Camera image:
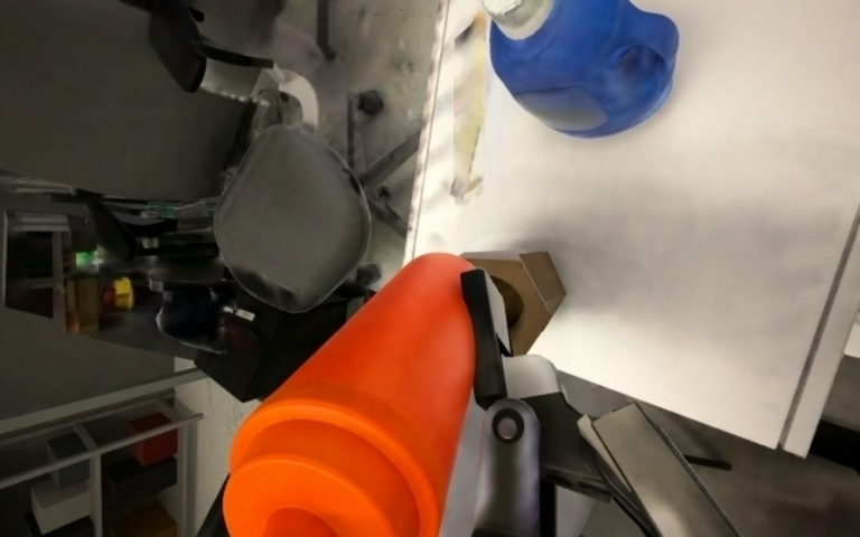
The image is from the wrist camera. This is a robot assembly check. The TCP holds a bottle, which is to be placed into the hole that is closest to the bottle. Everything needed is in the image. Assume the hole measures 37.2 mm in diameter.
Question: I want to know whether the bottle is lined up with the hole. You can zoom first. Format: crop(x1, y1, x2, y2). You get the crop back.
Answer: crop(140, 77, 600, 537)
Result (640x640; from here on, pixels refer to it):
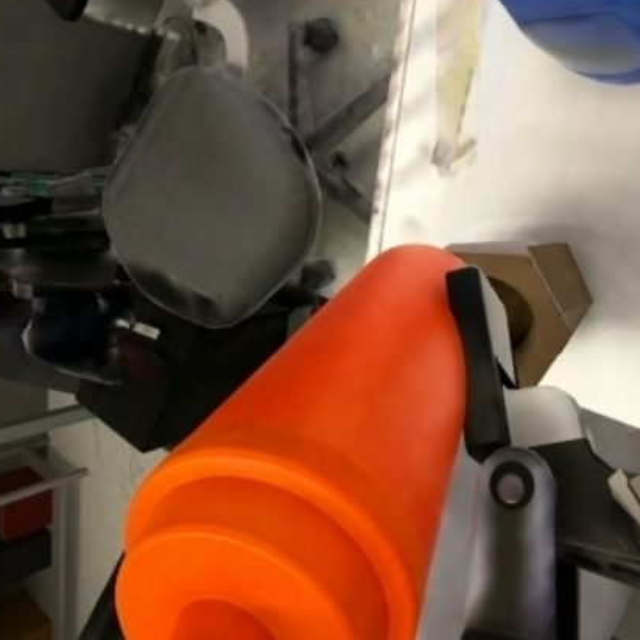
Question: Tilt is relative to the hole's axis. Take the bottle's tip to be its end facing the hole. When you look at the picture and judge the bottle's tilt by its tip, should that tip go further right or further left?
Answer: The tip should go further left.
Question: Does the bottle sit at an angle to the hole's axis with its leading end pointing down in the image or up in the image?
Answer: Up
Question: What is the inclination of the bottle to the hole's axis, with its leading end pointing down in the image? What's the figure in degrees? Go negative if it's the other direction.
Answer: -10
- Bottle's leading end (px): [419, 307]
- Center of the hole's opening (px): [479, 330]
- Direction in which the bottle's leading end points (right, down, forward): [0.23, -0.28, 0.93]
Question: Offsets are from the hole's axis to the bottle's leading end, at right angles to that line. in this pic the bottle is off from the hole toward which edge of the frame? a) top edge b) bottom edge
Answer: a
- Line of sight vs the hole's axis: 14°
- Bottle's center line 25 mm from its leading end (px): [396, 349]
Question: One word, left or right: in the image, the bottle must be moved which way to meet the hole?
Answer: right
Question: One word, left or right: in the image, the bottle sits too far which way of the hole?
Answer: left
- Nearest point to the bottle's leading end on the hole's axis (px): [467, 372]
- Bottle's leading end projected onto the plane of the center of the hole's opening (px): [444, 281]
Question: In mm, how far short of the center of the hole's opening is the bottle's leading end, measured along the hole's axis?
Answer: Hard to tell when looking along the axis: about 32 to 52 mm. A side view would help.
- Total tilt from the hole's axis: 10°
